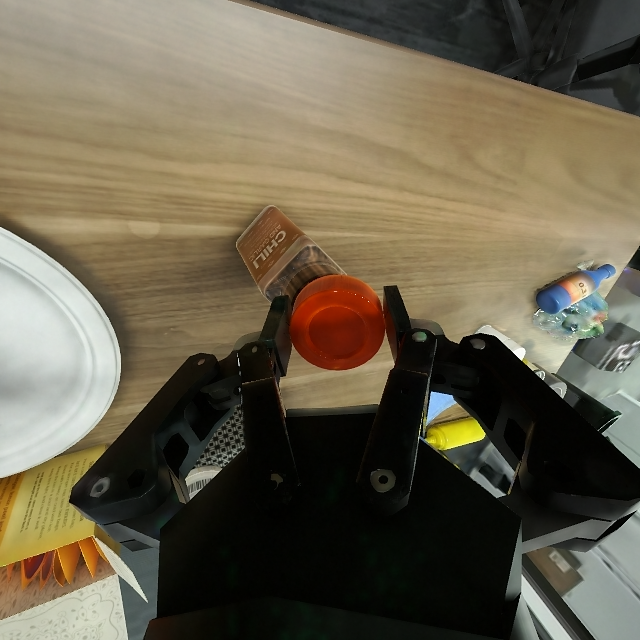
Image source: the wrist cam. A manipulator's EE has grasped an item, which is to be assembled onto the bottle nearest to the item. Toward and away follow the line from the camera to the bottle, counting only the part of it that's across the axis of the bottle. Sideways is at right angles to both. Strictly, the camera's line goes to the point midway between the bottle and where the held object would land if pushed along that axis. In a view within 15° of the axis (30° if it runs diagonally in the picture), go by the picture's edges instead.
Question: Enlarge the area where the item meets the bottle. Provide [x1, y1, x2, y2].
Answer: [250, 190, 430, 370]
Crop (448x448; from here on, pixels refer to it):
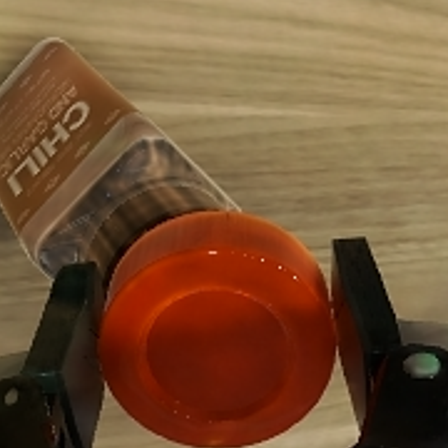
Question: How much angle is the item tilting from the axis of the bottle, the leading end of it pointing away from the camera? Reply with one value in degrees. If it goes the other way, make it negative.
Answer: 19
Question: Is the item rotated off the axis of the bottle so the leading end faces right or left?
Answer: Right
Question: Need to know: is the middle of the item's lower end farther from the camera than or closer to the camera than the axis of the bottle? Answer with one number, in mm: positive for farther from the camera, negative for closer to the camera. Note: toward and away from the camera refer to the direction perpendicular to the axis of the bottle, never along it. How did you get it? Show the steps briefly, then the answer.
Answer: Leading end at (217, 314), bottle at (181, 285)
Gap along the axis ≈ 17.7 mm
Pushed straight on, it lands at (182, 272)
Its miss has a component of 9.5 px closer to the camera
Scale that way ≈ 3.63 px/mm
Offset = 9.5 / 3.63 = 2.6 mm
Final answer: -2.6
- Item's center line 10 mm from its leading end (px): (216, 340)
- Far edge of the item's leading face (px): (269, 395)
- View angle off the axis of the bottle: 39 degrees
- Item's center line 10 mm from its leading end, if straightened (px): (240, 341)
